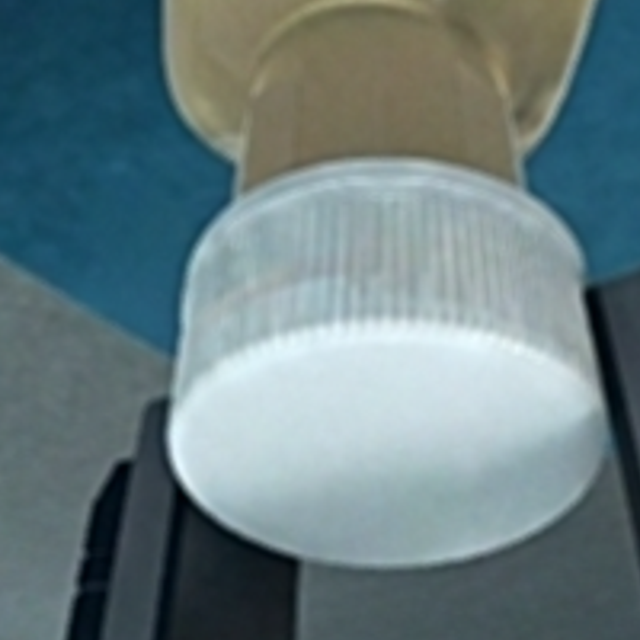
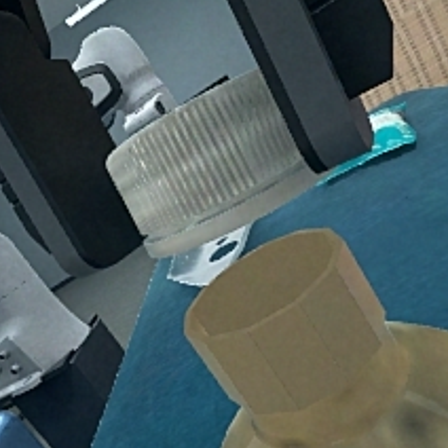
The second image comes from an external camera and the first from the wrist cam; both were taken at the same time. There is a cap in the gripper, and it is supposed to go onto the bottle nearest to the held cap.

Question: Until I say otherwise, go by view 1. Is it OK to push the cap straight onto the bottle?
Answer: No. Swing the cap's tail end 7° away from the viewer, pivoting on its leading end. Move the cap 6.0 mm away from the viewer. Then push it straight on.
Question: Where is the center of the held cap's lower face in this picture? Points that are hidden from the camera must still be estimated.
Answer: [386, 309]
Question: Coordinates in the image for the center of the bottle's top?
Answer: [380, 253]
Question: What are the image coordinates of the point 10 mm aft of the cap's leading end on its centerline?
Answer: [387, 392]
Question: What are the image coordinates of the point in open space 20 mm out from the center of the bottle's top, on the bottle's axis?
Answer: [383, 415]
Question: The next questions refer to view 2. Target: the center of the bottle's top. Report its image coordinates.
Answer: [258, 279]
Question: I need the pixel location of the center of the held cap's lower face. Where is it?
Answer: [243, 206]
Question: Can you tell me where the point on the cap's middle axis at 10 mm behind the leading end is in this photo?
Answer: [217, 157]
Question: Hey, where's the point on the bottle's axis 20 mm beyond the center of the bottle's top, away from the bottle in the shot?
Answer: [197, 185]
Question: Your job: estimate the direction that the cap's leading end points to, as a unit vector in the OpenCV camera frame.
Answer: [0.47, 0.87, 0.13]
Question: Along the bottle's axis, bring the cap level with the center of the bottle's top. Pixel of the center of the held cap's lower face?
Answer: [276, 259]
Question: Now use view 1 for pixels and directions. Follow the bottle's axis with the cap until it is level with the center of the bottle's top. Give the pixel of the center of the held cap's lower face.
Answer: [384, 215]
